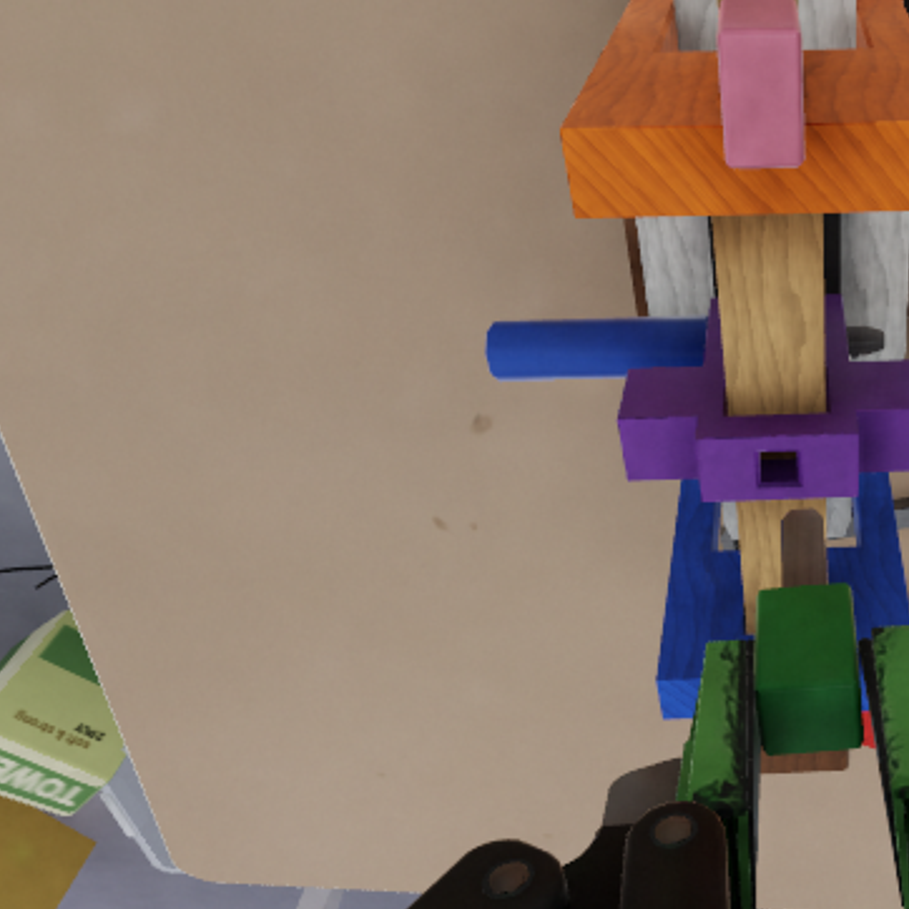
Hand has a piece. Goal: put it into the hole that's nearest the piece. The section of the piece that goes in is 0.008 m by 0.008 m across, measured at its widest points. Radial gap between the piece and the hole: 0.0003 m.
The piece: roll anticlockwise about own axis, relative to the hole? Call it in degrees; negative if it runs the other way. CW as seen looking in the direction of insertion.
3

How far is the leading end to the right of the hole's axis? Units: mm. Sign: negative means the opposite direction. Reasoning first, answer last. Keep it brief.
Leading end at (803, 518), hole at (778, 469)
Gap along the axis ≈ 27.3 mm
Pushed straight in, it lands at (800, 437)
Its miss has a component of 22.1 px to the right
Scale that way ≈ 4.52 px/mm
Offset = 22.1 / 4.52 = 4.9 mm
Answer: 4.9

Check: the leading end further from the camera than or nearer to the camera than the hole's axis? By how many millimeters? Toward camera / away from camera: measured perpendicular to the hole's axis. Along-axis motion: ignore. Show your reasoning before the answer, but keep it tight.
Leading end at (803, 518), hole at (778, 469)
Gap along the axis ≈ 27.3 mm
Pushed straight in, it lands at (800, 437)
Its miss has a component of 30.7 px nearer to the camera
Scale that way ≈ 3.63 px/mm
Offset = 30.7 / 3.63 = 8.5 mm
Answer: 8.5 mm nearer

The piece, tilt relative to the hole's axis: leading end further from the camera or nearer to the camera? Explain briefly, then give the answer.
Leading end at (803, 518)
50 mm back along its center line: (810, 713)
If it were straight, that would be at (810, 728)
The difference has a component of 13.9 px nearer to the camera
At about 4.13 px/mm, that's 13.9 / 4.13 = 3.4 mm
Its tail end leans asin(3.4 / 50) = 4° that way, so its leading end points further from the camera
Answer: Further
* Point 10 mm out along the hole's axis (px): (778, 497)
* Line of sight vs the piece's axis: 36 degrees
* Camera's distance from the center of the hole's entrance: 21.5 cm
